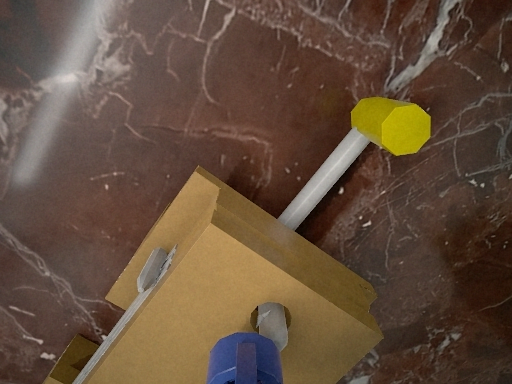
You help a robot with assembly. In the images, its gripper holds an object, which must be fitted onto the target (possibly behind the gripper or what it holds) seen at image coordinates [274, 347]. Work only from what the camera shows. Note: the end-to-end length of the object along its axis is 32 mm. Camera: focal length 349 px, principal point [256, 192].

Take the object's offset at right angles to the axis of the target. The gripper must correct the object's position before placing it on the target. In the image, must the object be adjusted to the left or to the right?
To the right
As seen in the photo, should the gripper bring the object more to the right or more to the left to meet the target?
It should bring it more to the right.
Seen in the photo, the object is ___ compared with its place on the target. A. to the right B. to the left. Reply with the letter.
B
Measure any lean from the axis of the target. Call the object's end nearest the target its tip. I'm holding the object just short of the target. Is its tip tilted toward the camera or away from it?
Toward the camera.
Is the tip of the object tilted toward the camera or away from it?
toward
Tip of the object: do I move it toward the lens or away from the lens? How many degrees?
Away from the lens, 5°
